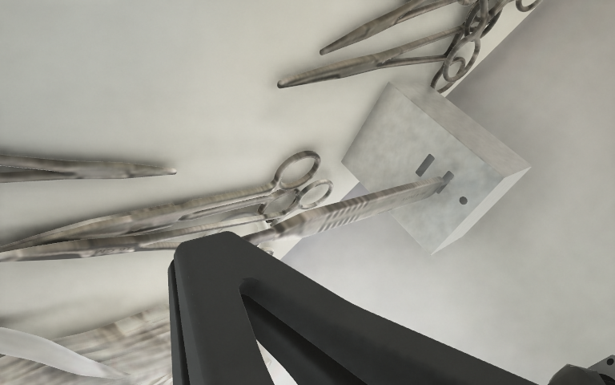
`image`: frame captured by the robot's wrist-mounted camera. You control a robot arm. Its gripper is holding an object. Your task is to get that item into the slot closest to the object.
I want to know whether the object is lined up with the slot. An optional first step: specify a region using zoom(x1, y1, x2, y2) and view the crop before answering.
zoom(390, 130, 490, 230)
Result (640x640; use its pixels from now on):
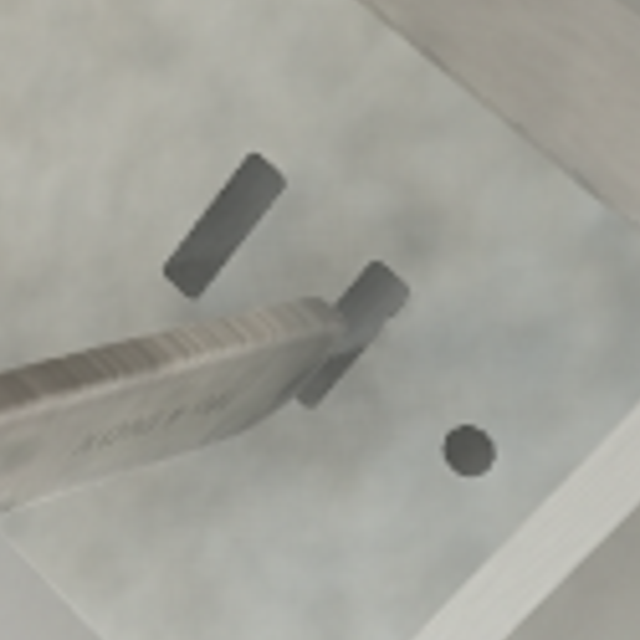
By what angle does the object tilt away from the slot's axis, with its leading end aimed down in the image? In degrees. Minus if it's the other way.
1
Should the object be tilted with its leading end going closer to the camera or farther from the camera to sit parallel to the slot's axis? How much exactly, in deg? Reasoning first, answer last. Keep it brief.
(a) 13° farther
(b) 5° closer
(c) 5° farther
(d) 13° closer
Leading end at [306, 357]
30 mm back along its center line: [123, 409]
If it were straight, that would be at [94, 430]
The difference has a component of 33.4 px closer to the camera
At about 13.01 px/mm, that's 33.4 / 13.01 = 2.6 mm
Its back end leans asin(2.6 / 30) = 5° that way, so its leading end points farther from the camera
=> b
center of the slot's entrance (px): [342, 336]
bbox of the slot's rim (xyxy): [273, 256, 414, 413]
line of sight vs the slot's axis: 27°
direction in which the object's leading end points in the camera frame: [0.66, -0.13, 0.74]
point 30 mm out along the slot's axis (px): [142, 404]
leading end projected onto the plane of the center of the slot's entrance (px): [351, 341]
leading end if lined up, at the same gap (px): [296, 351]
